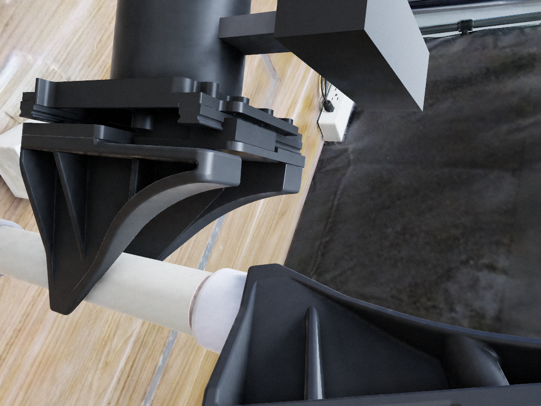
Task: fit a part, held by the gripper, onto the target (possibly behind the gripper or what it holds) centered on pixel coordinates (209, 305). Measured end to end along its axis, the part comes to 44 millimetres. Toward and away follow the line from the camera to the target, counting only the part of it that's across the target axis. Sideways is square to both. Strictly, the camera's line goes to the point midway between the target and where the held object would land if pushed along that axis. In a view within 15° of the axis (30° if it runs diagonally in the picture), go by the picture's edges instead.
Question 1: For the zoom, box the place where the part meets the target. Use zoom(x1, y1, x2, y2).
zoom(170, 230, 290, 350)
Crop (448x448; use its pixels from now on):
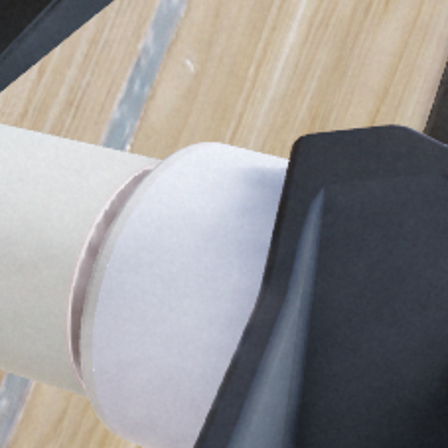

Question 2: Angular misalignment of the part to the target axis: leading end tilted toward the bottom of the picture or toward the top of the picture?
Up

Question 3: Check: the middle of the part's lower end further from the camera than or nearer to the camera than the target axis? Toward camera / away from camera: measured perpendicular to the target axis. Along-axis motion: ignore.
Further

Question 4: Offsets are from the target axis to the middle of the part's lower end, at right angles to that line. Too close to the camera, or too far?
Too far.
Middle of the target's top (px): [148, 283]
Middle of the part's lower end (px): [177, 288]
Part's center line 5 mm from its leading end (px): [212, 300]
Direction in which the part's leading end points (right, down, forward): [-0.86, -0.12, 0.50]
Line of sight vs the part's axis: 56°
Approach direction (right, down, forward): [-0.87, -0.11, 0.47]
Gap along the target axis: 2 mm
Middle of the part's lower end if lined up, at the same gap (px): [160, 286]
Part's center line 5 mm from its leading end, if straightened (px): [213, 299]
